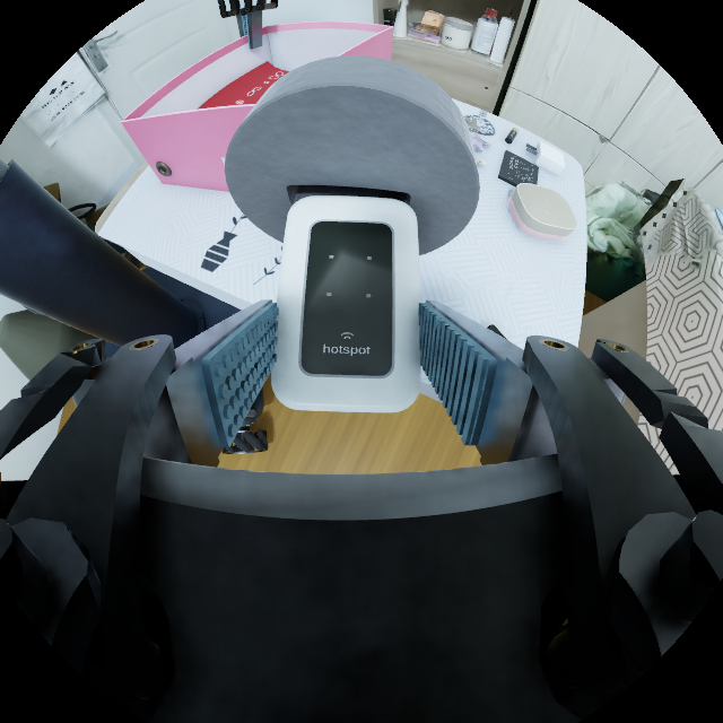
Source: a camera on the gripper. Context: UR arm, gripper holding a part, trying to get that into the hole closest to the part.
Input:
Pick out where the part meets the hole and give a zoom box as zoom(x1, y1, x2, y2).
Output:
zoom(180, 100, 510, 430)
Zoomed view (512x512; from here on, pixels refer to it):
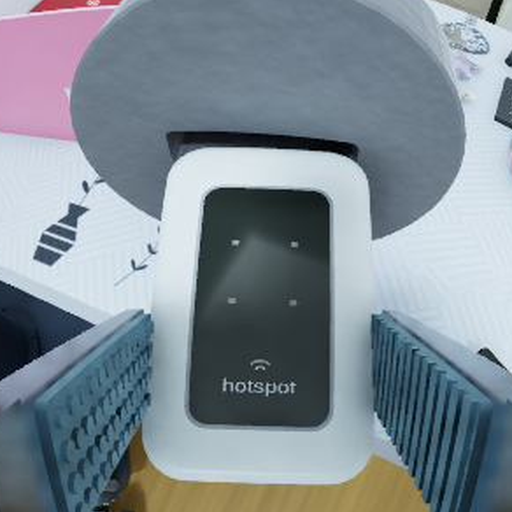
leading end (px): (269, 159)
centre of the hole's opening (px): (260, 151)
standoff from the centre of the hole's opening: 3 mm
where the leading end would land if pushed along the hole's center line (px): (270, 152)
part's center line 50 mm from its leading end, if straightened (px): (242, 306)
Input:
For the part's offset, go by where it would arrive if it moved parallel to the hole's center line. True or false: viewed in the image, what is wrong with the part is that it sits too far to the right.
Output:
True
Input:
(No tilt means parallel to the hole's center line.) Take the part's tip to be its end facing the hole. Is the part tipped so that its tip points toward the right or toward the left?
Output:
Its tip points toward the left.
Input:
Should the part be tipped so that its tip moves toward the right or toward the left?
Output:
Its tip should move toward the right.
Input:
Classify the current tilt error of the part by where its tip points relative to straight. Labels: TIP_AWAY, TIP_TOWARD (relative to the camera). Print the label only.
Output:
TIP_TOWARD
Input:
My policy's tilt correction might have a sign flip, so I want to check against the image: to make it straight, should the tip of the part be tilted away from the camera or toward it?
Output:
The tip should be tilted away from the camera.
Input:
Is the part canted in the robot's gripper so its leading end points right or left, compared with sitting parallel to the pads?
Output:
right
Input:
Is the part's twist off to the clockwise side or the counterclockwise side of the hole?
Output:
clockwise
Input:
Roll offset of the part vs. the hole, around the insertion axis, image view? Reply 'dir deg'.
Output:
cw 3
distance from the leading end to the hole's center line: 3 mm
